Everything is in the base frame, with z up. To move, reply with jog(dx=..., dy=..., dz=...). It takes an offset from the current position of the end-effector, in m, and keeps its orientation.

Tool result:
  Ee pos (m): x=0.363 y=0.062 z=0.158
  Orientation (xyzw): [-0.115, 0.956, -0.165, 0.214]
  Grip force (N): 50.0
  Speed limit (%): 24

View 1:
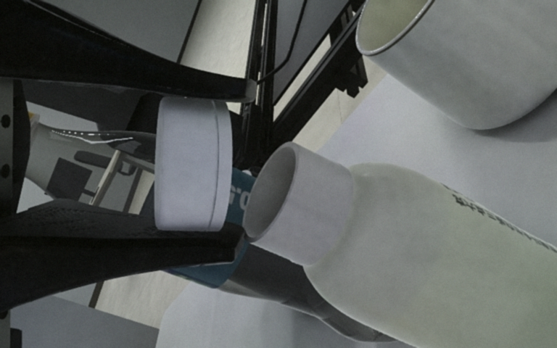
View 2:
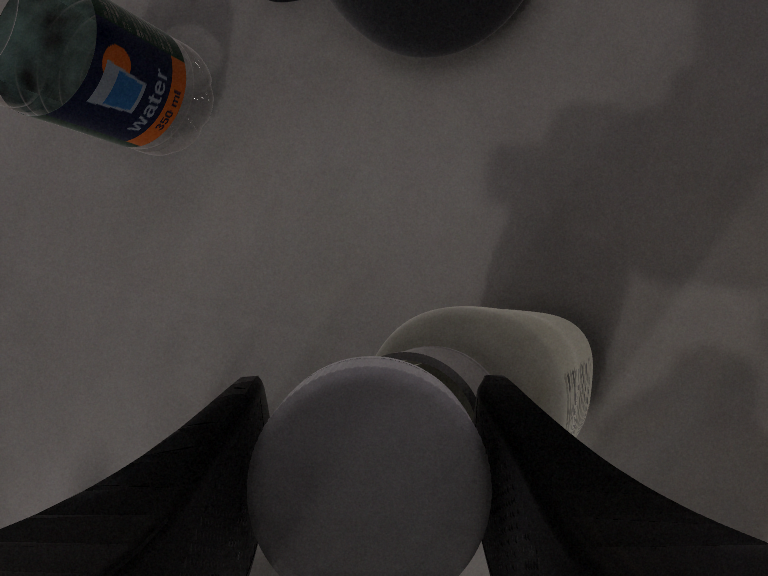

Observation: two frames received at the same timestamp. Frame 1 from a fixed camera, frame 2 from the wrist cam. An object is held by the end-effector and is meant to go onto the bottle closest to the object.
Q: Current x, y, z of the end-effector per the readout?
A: x=0.363 y=0.062 z=0.158
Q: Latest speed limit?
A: 24%
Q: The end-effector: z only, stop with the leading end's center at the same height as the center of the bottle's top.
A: jog(dx=0.000, dy=0.000, dz=-0.017)
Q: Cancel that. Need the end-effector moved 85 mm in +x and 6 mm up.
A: jog(dx=0.085, dy=0.000, dz=0.006)
